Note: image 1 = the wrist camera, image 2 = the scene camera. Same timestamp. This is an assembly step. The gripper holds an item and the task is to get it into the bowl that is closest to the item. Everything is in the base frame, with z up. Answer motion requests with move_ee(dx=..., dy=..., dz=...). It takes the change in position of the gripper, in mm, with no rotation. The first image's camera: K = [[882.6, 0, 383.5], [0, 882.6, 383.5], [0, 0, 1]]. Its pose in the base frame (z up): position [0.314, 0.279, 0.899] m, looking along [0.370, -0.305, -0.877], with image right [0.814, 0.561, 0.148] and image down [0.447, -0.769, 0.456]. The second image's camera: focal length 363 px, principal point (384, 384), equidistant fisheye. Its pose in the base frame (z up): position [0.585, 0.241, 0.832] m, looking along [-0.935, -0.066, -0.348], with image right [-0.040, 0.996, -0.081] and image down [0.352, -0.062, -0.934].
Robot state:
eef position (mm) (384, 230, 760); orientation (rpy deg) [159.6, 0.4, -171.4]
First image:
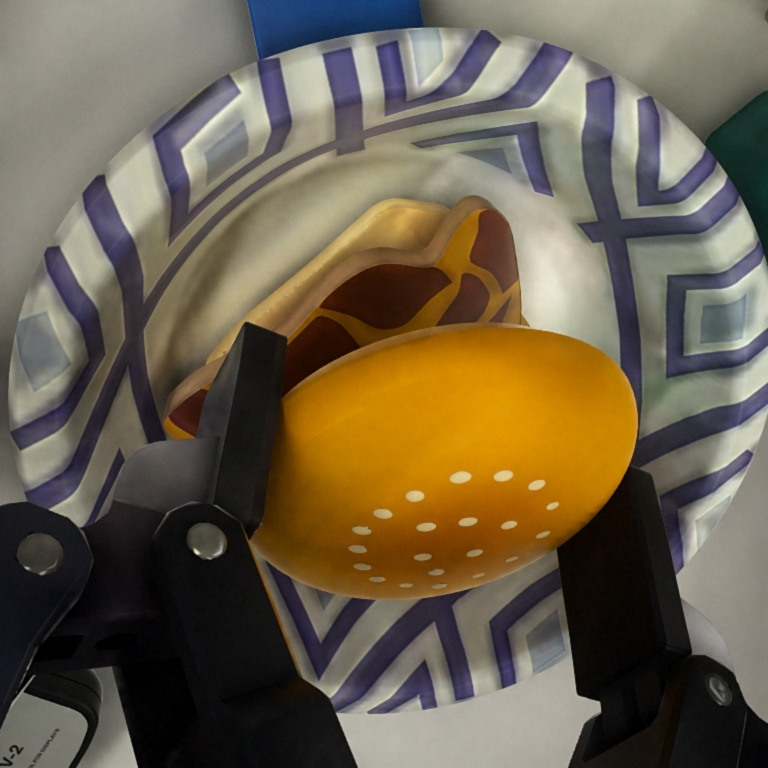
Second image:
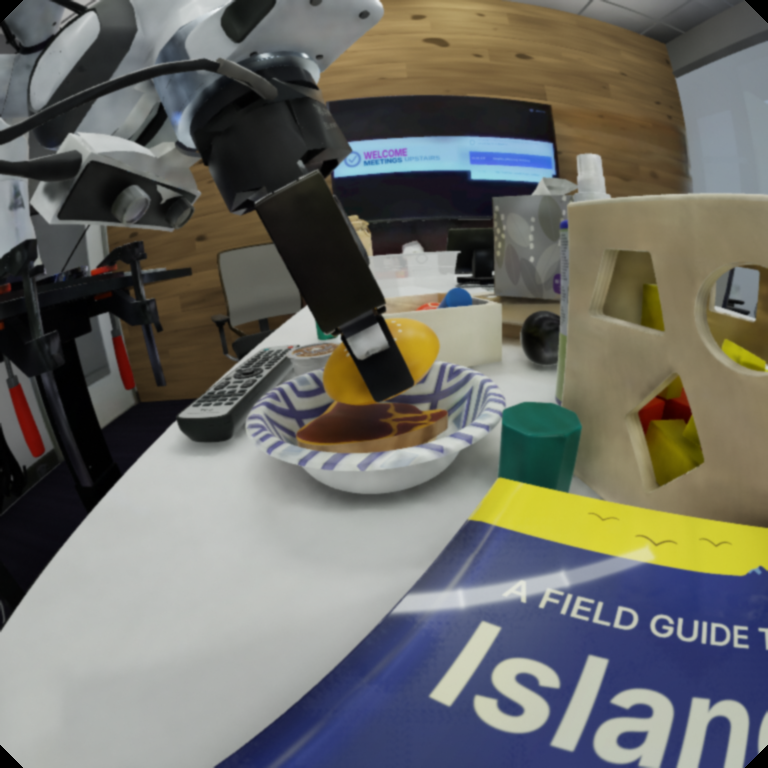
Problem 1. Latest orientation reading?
[159.6, 0.4, -171.4]
